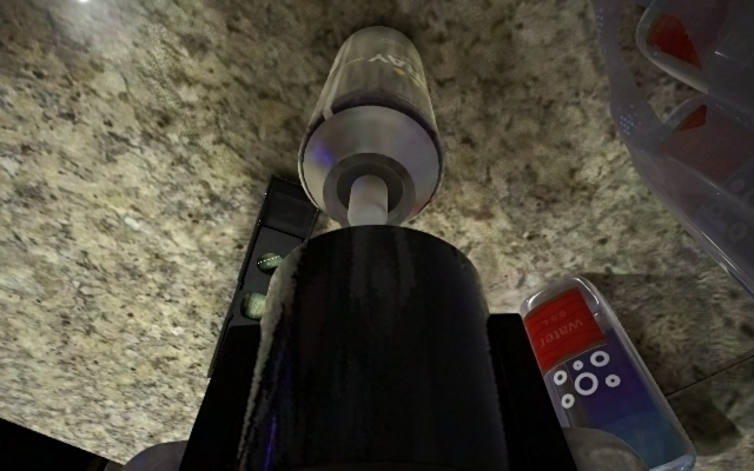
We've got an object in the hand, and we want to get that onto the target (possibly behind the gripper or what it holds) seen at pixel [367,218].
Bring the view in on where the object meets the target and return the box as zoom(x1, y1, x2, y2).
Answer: zoom(190, 81, 580, 471)
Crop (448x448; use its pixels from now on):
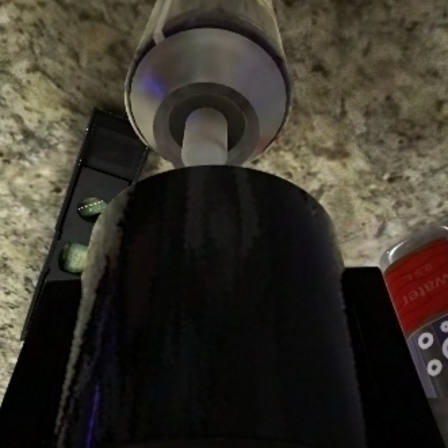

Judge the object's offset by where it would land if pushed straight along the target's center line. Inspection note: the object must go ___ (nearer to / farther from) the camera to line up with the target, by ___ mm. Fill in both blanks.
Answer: Nearer to, 4.8 mm

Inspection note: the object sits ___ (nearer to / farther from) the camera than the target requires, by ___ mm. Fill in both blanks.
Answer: Farther from, 4.8 mm

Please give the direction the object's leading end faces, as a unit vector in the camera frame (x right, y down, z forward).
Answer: [0.00, -0.65, 0.76]

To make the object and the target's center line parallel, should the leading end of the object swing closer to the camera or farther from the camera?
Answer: Farther

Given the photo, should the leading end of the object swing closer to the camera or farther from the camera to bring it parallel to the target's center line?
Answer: Farther

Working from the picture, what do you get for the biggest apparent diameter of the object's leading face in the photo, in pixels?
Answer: 248

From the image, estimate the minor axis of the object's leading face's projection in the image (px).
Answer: 163

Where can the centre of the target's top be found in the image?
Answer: (204, 158)

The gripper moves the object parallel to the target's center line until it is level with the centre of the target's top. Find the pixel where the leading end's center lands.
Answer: (216, 174)

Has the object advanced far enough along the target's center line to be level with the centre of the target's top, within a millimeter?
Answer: No

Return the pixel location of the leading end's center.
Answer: (214, 258)

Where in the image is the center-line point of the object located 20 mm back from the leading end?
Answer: (214, 343)

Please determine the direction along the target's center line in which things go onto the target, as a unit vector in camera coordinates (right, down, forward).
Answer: [0.01, -0.57, 0.82]

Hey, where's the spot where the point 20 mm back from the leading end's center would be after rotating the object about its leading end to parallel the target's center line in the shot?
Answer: (212, 337)

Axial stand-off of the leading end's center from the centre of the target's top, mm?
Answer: 31.7 mm
